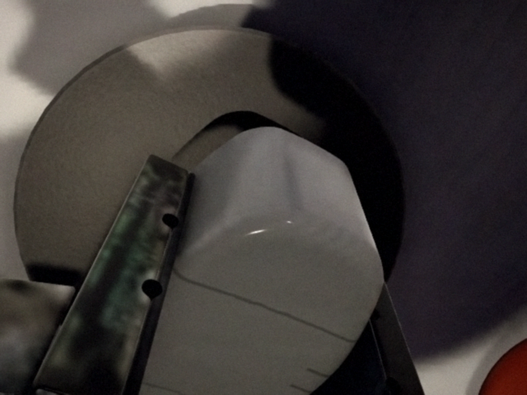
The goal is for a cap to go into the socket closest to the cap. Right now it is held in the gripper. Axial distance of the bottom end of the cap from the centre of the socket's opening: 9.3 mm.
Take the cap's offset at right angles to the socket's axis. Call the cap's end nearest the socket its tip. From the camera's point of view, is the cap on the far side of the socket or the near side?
The near side
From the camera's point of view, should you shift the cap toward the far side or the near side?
The far side
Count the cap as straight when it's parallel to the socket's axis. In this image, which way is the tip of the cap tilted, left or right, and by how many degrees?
Right, 6 degrees
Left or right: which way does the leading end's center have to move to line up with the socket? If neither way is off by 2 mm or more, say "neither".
left
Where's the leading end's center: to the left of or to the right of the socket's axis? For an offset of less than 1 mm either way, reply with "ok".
right
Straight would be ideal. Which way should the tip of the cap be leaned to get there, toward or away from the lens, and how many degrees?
Away from the lens, 15°
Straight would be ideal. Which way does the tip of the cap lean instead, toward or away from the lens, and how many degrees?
Toward the lens, 15°
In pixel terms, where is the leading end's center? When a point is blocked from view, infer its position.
(238, 245)
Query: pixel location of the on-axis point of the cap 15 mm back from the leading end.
(235, 312)
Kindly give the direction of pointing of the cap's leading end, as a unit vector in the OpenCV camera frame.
[-0.02, -0.55, 0.83]
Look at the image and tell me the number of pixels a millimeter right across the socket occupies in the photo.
5.1
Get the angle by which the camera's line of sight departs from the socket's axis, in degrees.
23
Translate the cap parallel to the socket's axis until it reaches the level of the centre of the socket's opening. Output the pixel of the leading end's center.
(235, 225)
